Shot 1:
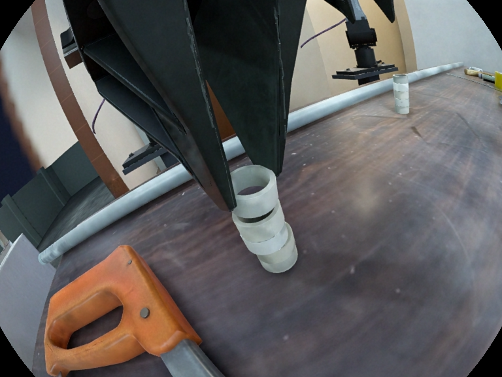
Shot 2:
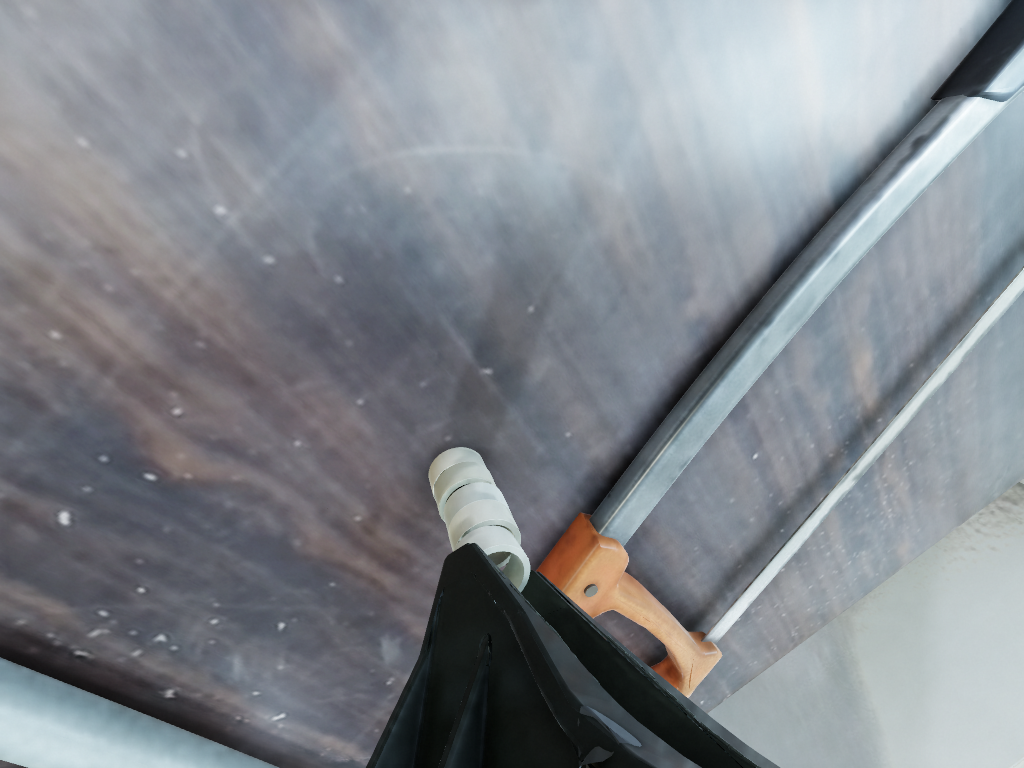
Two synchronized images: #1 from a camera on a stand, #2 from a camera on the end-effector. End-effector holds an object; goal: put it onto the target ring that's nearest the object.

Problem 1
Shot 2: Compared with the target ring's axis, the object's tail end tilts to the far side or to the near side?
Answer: Near side
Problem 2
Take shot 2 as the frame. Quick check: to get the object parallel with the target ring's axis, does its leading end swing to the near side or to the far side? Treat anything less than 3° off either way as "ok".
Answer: Near side
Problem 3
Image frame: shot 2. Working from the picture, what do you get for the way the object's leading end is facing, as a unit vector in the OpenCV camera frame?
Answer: [-0.36, -0.27, 0.89]
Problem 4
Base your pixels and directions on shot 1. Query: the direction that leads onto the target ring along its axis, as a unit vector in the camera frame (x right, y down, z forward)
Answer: [0.32, 0.78, 0.54]
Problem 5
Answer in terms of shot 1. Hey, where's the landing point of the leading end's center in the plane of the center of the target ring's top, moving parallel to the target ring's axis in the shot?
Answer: [255, 204]
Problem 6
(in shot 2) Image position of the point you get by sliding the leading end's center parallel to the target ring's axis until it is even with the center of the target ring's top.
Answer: [481, 549]
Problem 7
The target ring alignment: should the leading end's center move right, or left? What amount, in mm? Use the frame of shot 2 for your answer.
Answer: Right, 2.1 mm
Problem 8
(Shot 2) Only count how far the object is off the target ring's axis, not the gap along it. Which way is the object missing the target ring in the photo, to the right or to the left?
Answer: It's missing it to the left.
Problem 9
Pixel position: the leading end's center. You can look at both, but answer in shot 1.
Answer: [253, 199]
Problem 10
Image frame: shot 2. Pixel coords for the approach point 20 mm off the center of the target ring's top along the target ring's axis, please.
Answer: [507, 599]
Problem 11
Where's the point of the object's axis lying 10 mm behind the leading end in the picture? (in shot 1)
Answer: [248, 180]
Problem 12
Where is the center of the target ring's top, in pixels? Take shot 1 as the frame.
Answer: [255, 208]
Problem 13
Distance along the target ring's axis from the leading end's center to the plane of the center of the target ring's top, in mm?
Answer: 3.0 mm
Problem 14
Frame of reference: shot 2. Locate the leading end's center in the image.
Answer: [484, 556]
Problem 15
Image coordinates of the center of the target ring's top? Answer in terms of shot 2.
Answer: [488, 547]
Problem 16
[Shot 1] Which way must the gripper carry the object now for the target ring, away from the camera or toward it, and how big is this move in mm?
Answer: Toward the camera, 2.1 mm.
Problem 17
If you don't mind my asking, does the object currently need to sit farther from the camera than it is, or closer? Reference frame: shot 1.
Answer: closer
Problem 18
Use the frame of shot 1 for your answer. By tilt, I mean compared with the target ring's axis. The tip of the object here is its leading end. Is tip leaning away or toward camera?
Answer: away
